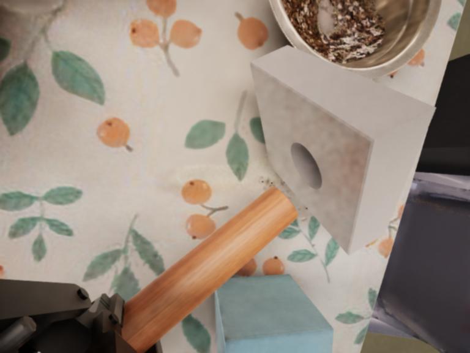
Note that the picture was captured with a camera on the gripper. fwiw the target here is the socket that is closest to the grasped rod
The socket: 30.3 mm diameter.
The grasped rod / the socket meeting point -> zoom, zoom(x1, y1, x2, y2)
zoom(130, 100, 380, 350)
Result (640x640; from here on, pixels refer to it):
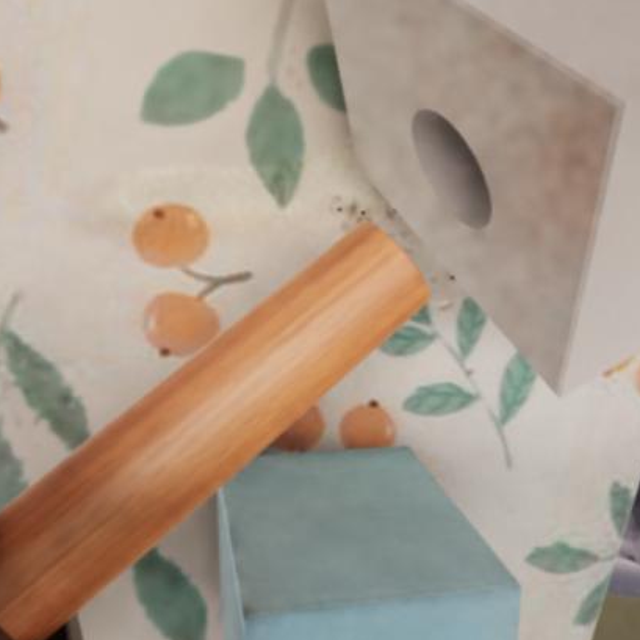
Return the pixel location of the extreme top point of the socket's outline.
(416, 112)
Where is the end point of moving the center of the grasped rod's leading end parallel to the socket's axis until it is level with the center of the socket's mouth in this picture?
(453, 229)
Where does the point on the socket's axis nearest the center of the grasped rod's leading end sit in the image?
(384, 203)
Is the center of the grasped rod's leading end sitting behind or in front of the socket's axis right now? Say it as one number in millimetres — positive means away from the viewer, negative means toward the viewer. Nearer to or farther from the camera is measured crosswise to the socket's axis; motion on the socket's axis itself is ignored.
+16.6
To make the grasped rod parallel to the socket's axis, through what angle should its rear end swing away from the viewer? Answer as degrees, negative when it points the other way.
0
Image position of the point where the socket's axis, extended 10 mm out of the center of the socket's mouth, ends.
(411, 189)
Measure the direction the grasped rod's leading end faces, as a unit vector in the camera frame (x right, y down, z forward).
[0.78, -0.61, 0.15]
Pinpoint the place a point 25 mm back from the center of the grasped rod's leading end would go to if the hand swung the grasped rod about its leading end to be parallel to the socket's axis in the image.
(306, 307)
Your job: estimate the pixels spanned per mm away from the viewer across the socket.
1.7
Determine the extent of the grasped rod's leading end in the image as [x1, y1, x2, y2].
[361, 220, 431, 300]
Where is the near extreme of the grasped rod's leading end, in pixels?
(409, 255)
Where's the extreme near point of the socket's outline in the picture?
(473, 153)
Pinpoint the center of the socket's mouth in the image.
(449, 169)
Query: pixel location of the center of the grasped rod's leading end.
(395, 260)
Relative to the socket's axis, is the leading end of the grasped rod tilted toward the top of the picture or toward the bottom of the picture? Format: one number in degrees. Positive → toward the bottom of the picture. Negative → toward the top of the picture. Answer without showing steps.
-11
